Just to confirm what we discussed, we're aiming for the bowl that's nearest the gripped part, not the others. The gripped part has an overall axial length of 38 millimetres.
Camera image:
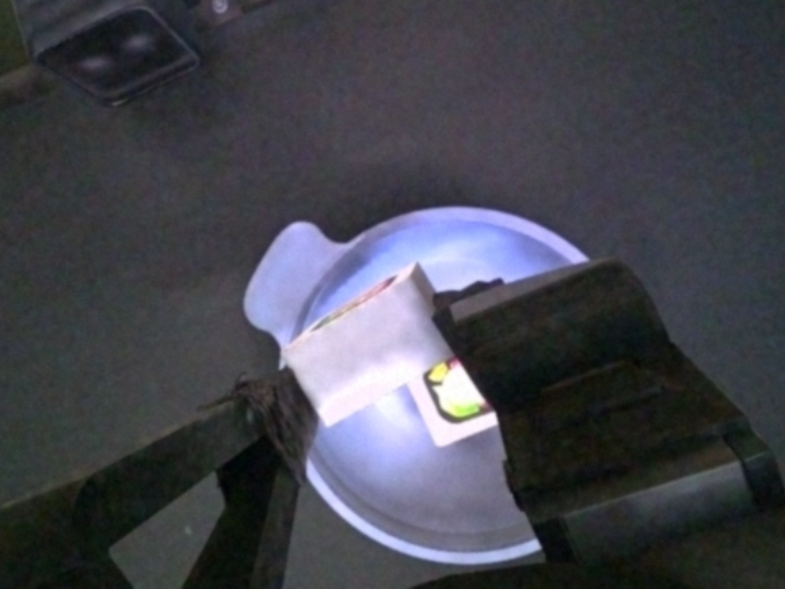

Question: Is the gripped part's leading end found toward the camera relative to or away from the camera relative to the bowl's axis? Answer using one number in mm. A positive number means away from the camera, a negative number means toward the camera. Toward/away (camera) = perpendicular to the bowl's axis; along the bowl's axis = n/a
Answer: -25
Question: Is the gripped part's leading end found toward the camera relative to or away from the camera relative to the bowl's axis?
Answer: Toward
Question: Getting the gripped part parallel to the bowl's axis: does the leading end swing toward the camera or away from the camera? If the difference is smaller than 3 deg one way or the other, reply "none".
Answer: none
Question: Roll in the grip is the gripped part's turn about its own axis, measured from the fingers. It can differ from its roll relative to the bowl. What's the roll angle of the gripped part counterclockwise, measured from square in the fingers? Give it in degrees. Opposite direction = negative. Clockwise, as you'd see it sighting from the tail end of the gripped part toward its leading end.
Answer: 8
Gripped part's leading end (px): (383, 321)
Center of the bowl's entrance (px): (455, 392)
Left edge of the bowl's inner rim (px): (287, 379)
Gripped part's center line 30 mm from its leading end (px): (370, 346)
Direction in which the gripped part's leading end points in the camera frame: [0.13, -0.10, 0.99]
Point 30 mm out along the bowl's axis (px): (460, 430)
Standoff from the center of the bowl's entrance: 13 mm
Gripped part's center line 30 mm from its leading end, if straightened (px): (373, 348)
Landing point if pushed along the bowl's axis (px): (386, 313)
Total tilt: 2 deg
